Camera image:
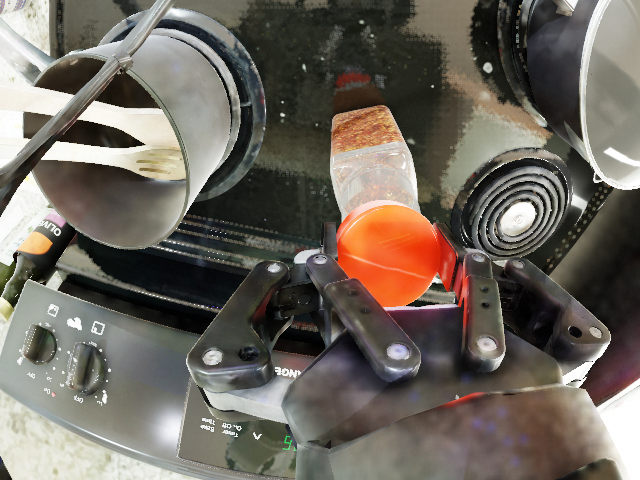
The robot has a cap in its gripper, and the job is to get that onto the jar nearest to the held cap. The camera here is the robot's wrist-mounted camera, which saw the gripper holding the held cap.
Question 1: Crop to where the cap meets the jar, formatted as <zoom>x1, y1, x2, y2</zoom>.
<zoom>320, 150, 490, 320</zoom>
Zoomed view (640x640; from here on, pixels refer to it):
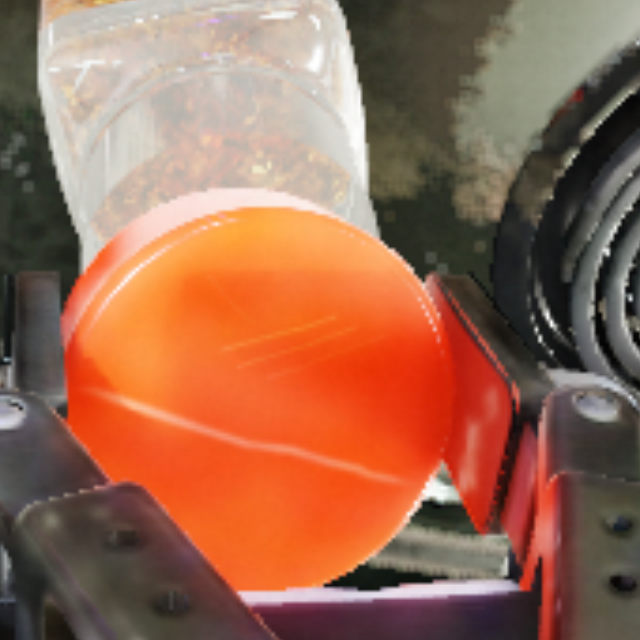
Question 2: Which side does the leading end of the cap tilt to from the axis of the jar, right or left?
Left
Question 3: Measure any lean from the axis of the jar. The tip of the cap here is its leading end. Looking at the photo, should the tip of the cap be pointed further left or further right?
It should be pointed further right.
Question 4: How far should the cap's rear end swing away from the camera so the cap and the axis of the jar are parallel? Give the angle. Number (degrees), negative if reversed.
26
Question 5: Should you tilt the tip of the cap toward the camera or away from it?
toward
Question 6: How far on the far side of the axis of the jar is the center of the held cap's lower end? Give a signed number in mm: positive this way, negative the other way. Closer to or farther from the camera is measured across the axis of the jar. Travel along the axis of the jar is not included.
0.2
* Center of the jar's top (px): (232, 263)
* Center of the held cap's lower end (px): (236, 372)
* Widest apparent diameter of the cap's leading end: 368 px
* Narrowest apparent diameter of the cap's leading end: 346 px
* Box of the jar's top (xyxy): [82, 133, 379, 374]
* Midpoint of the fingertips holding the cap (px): (238, 322)
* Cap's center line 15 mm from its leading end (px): (255, 402)
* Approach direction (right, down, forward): [0.05, -0.66, 0.75]
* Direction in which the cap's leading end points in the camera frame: [0.03, -0.25, 0.97]
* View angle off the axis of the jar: 38°
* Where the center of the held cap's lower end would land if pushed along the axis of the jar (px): (220, 266)
